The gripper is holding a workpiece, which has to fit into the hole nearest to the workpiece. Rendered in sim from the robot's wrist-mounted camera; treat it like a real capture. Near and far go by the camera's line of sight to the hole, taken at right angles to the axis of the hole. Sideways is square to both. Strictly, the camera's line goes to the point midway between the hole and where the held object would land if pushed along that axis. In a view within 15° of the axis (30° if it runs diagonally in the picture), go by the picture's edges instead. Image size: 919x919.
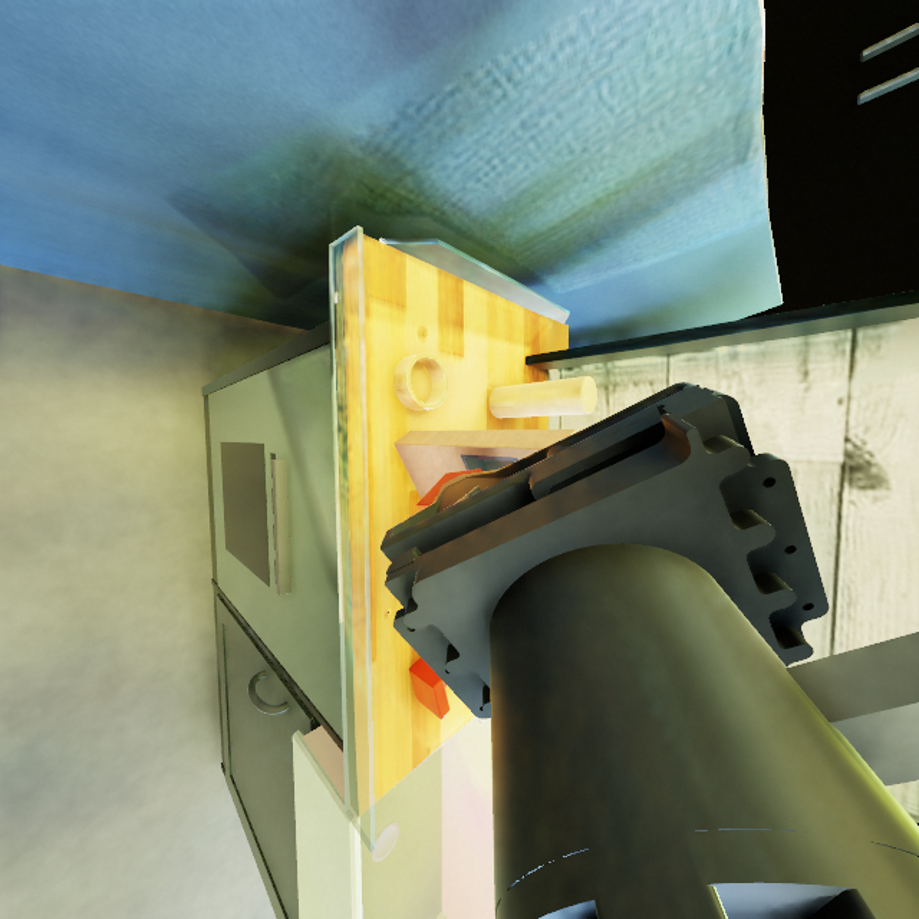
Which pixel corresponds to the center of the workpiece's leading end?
x=475, y=490
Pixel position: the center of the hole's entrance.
x=497, y=483
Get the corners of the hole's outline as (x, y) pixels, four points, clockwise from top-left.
x=464, y=457, x=514, y=461, x=531, y=510, x=482, y=501
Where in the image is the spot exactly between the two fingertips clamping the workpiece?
x=467, y=500
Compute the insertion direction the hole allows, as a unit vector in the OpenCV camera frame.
[0.60, -0.55, 0.58]
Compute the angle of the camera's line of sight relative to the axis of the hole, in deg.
53.0 deg
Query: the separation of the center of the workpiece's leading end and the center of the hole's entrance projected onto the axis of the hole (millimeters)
11.5 mm
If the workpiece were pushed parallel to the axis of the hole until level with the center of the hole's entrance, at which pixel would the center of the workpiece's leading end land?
x=487, y=478
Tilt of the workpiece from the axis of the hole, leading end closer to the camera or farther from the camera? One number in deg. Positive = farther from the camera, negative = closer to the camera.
-3.2
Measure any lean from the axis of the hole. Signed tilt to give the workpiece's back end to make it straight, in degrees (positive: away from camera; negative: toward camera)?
-3.2°
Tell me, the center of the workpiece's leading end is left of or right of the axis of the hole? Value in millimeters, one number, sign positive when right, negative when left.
-6.2
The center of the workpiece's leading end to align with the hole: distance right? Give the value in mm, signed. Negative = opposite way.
+6.2
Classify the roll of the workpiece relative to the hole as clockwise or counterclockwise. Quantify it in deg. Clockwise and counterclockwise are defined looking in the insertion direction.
Counterclockwise, 11.7 deg
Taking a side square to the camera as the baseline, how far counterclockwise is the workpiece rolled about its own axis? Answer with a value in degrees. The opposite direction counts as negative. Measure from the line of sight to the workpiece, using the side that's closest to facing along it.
-28.4
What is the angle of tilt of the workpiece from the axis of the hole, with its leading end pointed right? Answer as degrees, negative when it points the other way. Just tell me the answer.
-2.9
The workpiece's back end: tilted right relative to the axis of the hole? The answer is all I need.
Yes
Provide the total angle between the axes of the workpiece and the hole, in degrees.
4.3 deg
